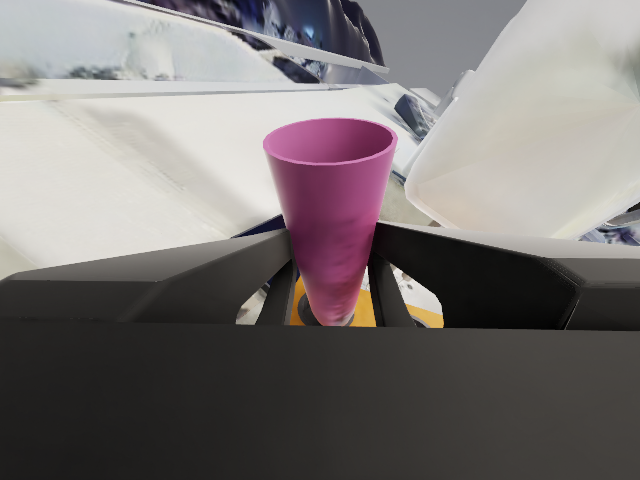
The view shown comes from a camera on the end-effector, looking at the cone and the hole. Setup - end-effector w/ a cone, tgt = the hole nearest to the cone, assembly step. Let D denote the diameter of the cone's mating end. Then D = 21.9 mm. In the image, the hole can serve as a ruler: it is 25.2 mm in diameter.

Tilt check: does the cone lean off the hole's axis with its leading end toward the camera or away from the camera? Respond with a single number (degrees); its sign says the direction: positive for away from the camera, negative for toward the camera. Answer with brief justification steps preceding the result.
If it were straight, the cone would be seen about 39° from end-on
It's seen about 33° from end-on
Its back end leans 39 - 33 = 6° toward the camera, so its leading end points away from the camera
=> +6
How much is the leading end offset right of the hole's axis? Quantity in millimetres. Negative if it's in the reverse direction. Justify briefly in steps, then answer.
Leading end at [333, 312], hole at [326, 308]
Gap along the axis ≈ 3.9 mm
Pushed straight in, it lands at [332, 317]
Its miss has a component of 7.7 px right
Scale that way ≈ 1.98 px/mm
Offset = 7.7 / 1.98 = 3.9 mm
=> +3.9
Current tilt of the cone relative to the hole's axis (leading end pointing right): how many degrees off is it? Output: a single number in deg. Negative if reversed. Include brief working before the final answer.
Leading end at [333, 312]
50 mm back along its center line: [332, 234]
If it were straight, that would be at [351, 228]
The difference has a component of 17.4 px left
At about 2.72 px/mm, that's 17.4 / 2.72 = 6.4 mm
Its back end leans asin(6.4 / 50) = 7° that way, so its leading end points right
=> +7
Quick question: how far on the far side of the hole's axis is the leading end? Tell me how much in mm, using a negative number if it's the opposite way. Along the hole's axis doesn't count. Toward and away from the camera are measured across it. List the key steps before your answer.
Leading end at [333, 312], hole at [326, 308]
Gap along the axis ≈ 3.9 mm
Pushed straight in, it lands at [332, 317]
Its miss has a component of 7.6 px toward the camera
Scale that way ≈ 1.6 px/mm
Offset = 7.6 / 1.6 = 4.7 mm
=> -4.7
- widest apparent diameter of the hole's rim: 49 px
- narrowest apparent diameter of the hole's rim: 39 px
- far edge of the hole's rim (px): [329, 290]
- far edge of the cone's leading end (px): [335, 298]
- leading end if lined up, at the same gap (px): [327, 303]
